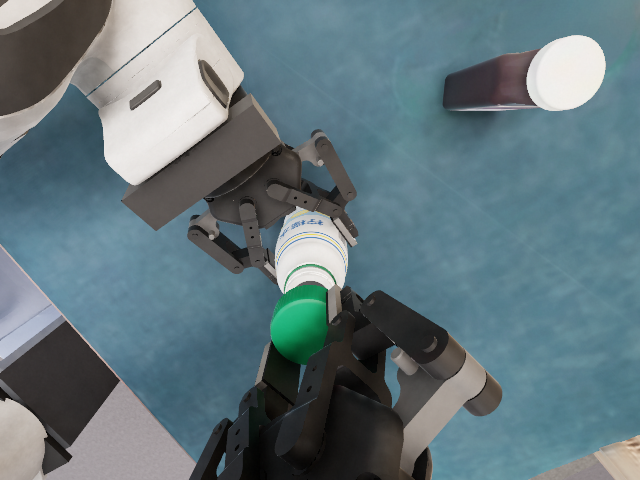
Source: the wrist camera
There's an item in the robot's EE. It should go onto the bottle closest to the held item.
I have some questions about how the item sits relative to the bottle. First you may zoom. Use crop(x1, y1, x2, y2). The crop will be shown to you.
crop(220, 230, 380, 390)
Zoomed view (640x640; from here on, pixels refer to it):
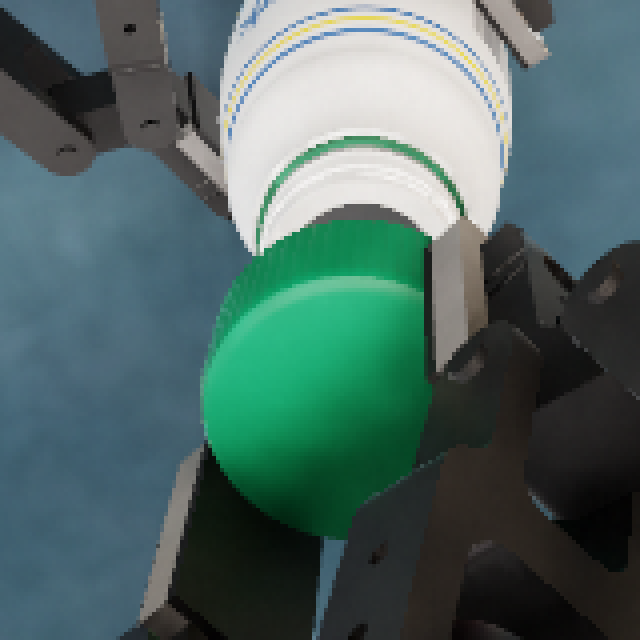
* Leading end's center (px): (360, 351)
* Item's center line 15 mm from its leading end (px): (354, 406)
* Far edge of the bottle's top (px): (359, 365)
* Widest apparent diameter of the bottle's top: 203 px
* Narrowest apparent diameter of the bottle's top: 182 px
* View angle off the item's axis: 29°
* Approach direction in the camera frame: [-0.01, -0.30, 0.95]
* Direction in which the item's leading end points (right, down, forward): [0.03, -0.30, 0.95]
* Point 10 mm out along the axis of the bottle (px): (361, 302)
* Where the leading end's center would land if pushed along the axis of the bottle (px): (362, 239)
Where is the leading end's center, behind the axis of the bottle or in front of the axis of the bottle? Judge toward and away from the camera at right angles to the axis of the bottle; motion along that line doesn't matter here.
In front
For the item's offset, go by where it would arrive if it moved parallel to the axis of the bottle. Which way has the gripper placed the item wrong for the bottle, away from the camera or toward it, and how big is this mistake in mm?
Toward the camera, 6.5 mm.
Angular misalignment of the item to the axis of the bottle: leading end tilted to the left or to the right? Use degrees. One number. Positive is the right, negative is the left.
2
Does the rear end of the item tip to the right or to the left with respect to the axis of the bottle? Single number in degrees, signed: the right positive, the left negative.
-2
